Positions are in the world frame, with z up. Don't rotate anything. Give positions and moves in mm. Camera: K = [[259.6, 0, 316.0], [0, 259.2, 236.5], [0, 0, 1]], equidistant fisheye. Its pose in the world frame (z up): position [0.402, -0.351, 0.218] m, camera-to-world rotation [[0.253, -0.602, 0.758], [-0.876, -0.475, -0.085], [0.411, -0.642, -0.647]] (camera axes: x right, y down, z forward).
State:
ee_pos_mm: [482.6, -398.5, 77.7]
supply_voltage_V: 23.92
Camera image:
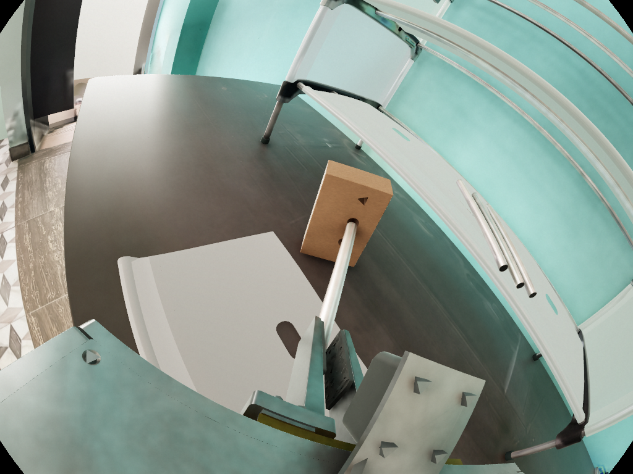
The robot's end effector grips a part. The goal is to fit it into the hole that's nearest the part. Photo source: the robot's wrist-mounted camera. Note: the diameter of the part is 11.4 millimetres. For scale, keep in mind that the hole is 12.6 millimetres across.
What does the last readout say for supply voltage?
23.92 V
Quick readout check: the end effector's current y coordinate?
-398.5 mm
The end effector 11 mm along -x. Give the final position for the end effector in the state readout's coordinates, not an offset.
[471.6, -398.5, 77.7]
